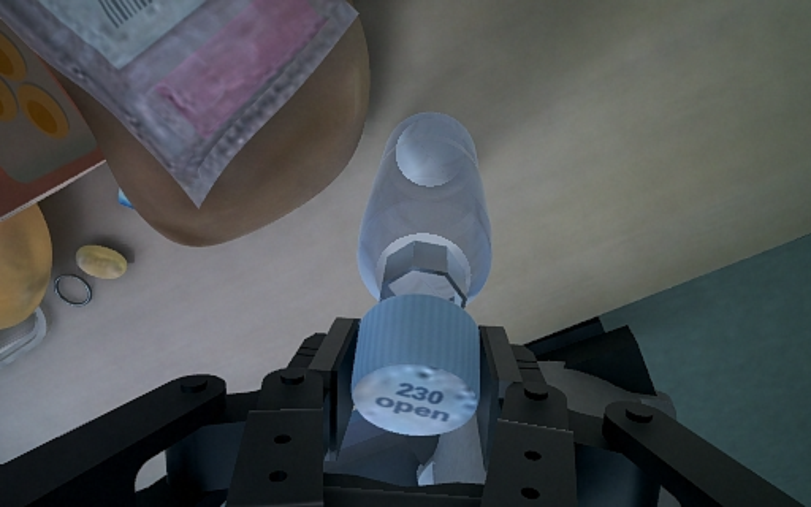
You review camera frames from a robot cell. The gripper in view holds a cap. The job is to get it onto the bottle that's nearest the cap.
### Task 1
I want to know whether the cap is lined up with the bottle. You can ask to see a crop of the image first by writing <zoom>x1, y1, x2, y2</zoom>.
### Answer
<zoom>290, 230, 540, 480</zoom>
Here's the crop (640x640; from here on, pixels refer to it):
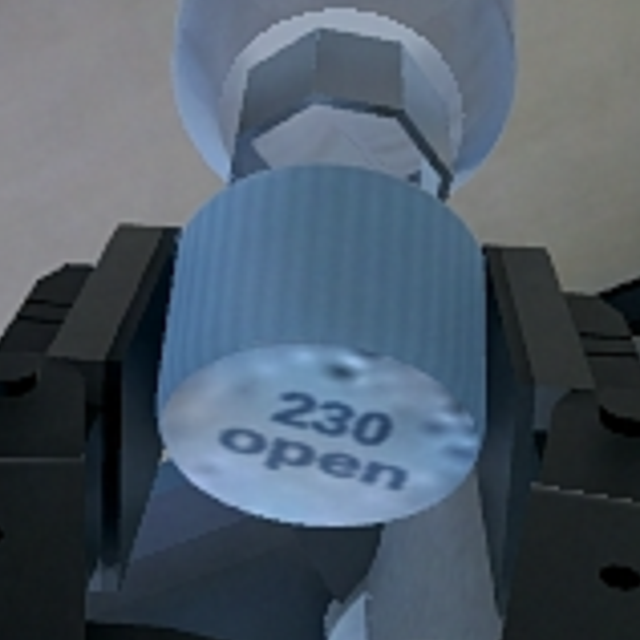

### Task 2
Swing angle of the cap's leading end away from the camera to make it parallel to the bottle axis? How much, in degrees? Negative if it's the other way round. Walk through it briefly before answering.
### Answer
If it were straight, the cap would be seen about 35° from end-on
It's seen about 50° from end-on
Its rear end leans 50 - 35 = 15° further from the camera, so its leading end points nearer to the camera
Answer: 15

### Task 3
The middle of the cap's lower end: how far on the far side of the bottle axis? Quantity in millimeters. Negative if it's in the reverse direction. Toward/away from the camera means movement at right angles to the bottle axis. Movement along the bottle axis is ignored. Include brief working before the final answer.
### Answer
Leading end at x=330, y=267, bottle at x=336, y=195
Gap along the axis ≈ 18.1 mm
Pushed straight on, it lands at x=335, y=181
Its miss has a component of 13.9 px nearer to the camera
Scale that way ≈ 7.05 px/mm
Offset = 13.9 / 7.05 = 2.0 mm
Answer: -2.0
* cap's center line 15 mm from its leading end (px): x=322, y=380
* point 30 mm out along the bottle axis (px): x=327, y=349
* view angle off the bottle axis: 32 degrees
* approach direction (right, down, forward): [0.06, -0.44, 0.89]
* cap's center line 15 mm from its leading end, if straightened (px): x=325, y=352
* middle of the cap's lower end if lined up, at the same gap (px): x=331, y=282
